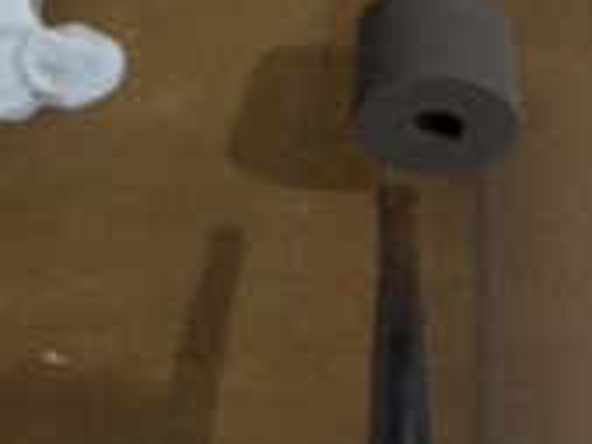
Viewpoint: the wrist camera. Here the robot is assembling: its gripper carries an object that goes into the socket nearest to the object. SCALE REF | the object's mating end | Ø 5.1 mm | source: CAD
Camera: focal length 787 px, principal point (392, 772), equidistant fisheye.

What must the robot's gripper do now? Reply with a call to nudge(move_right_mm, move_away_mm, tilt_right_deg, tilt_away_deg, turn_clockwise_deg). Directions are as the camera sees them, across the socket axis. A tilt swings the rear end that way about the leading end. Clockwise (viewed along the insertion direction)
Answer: nudge(4.7, 3.1, 0, -4, 0)
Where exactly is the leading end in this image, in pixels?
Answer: (396, 195)
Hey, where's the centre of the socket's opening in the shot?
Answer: (435, 128)
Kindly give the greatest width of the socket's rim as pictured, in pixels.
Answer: 56 px
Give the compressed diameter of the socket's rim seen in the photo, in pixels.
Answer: 33 px
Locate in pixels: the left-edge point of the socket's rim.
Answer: (407, 128)
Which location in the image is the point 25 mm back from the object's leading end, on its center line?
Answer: (395, 387)
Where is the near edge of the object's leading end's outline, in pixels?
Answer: (396, 183)
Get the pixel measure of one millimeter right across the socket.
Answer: 8.1
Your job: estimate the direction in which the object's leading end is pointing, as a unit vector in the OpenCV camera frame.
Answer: [0.01, -0.99, -0.16]
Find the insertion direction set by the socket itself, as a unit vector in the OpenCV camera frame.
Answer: [0.00, -1.00, -0.08]
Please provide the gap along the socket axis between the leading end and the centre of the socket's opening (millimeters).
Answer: 14.0 mm
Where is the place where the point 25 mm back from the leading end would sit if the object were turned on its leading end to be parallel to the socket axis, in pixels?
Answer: (396, 381)
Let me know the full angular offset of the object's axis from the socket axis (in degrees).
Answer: 4 deg
